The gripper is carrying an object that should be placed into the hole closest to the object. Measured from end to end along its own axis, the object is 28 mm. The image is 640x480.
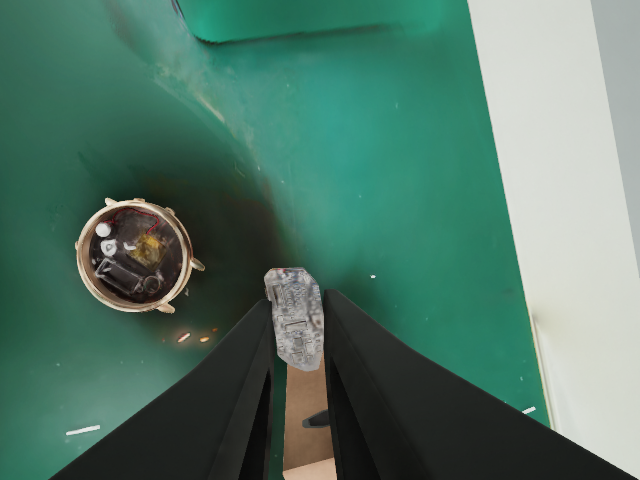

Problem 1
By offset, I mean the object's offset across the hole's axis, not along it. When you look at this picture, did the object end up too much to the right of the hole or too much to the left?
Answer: left
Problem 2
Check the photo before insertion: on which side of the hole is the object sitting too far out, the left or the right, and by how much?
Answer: The left, 2.3 mm
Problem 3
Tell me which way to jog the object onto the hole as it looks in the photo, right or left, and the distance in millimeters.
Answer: Right, 2.3 millimeters
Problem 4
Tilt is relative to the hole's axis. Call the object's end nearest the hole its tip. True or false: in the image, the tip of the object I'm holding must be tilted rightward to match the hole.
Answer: True
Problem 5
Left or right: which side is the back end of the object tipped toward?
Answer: Right
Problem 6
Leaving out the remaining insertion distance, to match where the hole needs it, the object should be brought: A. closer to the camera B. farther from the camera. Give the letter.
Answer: A
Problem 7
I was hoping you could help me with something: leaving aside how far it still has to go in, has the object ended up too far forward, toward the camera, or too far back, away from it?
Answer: back
